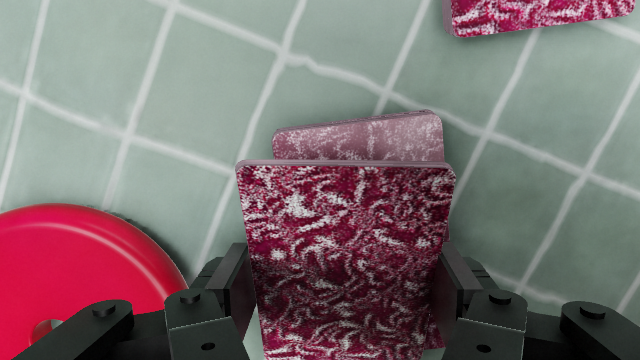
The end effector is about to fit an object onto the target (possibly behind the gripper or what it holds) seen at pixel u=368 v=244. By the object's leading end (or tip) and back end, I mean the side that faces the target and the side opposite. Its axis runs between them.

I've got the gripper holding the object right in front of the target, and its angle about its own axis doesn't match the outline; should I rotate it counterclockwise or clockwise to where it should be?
Rotate it 6° counterclockwise.
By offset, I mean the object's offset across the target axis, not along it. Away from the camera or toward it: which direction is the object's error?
Away from the camera.
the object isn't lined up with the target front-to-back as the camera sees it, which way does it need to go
forward, toward the camera
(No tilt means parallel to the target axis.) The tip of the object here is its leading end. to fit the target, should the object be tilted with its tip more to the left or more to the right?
left
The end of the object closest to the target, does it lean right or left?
It leans right.
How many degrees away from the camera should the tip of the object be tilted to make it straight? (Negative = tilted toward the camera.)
24°
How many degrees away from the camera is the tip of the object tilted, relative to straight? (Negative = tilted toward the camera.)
-24°
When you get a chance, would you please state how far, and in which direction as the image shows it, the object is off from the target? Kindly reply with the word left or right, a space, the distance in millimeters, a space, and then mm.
left 10.0 mm
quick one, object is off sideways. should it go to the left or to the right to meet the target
to the right
